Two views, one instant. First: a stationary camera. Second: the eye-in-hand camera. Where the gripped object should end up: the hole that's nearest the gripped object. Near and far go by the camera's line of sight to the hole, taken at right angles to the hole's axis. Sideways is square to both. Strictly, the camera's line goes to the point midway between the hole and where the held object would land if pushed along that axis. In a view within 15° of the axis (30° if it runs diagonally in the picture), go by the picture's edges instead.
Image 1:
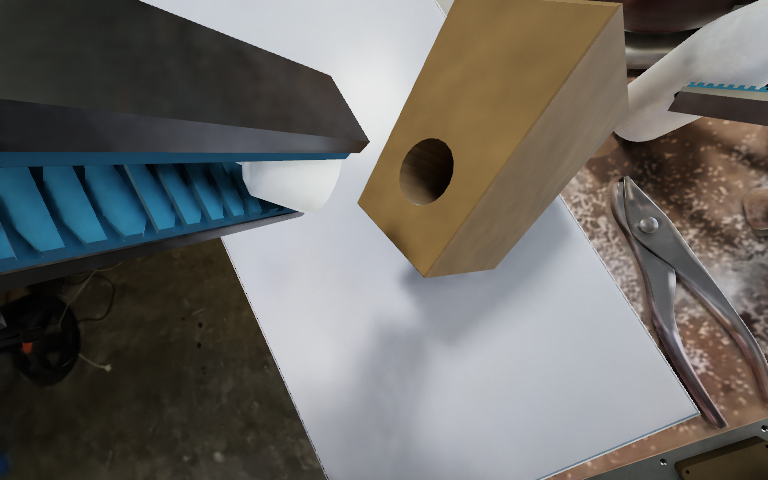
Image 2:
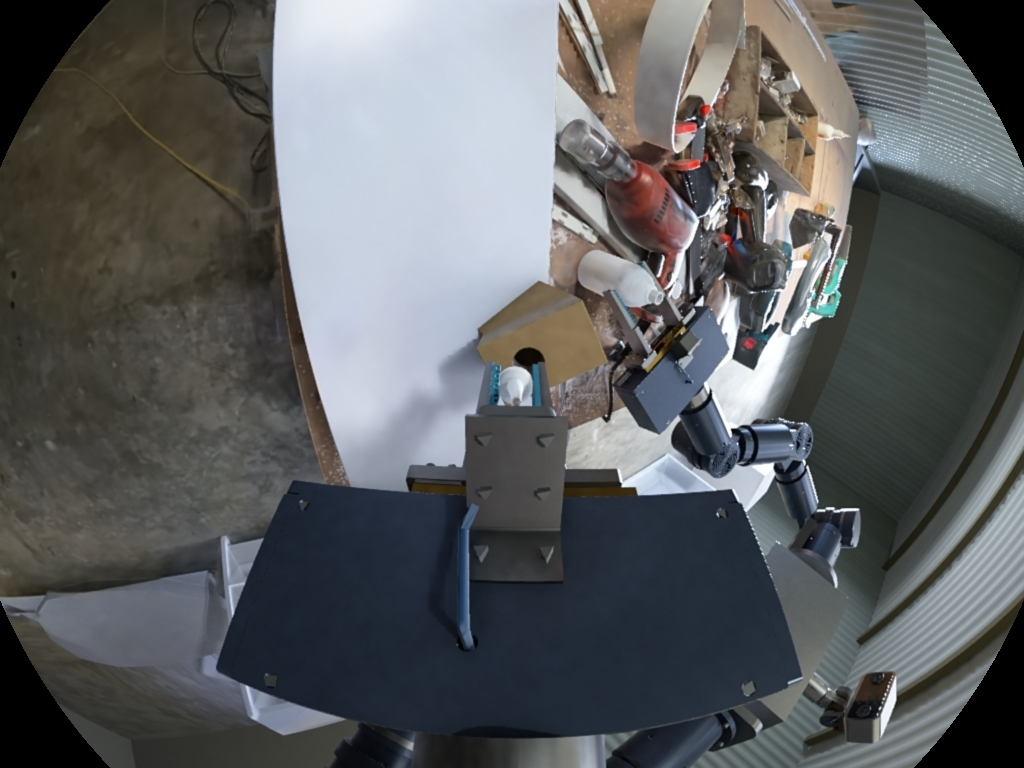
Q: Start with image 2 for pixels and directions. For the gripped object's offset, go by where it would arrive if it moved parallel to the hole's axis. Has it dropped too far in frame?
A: Yes
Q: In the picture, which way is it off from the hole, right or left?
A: left
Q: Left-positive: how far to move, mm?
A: -8.6 mm
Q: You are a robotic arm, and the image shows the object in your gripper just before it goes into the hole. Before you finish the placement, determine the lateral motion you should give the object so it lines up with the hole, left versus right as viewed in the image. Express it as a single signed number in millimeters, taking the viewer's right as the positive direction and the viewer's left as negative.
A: +8.6 mm
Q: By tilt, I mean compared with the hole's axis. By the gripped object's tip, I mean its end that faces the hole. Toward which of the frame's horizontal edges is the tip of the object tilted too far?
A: Toward the bottom edge
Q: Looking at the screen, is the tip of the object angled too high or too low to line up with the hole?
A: Too low
